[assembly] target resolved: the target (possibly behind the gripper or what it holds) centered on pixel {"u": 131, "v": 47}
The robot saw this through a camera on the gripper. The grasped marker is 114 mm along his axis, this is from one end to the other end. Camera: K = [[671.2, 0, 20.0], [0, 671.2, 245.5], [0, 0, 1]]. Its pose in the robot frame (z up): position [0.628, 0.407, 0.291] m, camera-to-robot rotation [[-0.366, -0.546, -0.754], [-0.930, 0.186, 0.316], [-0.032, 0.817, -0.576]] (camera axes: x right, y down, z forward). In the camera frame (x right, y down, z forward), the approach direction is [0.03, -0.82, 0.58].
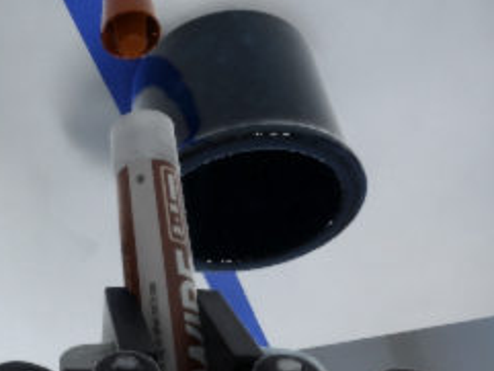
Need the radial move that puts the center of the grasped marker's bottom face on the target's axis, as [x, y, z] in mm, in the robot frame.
[4.8, -0.4, 0.0]

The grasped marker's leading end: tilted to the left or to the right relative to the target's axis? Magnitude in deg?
1° left

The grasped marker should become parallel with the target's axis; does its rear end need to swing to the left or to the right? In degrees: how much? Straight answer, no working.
1° left

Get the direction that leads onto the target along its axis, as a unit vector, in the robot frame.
[0.00, 0.00, -1.00]

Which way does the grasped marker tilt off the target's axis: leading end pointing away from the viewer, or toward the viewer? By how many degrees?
5° toward

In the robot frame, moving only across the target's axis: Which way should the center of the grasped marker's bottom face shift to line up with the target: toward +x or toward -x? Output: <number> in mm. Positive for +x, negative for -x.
4.8

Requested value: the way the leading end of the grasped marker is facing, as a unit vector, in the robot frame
[0.08, 0.00, -1.00]

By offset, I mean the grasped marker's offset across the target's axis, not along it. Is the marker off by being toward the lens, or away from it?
Away from the lens, 4.8 mm.

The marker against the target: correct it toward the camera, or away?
toward the camera

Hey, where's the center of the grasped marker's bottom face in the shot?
[141, 130]

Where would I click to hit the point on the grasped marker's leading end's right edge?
[173, 125]

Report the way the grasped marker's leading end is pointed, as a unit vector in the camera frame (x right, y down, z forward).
[0.00, -0.86, 0.51]

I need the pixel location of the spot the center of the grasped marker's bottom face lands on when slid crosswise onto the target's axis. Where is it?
[139, 118]

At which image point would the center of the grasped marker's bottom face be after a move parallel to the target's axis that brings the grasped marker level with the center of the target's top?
[134, 59]
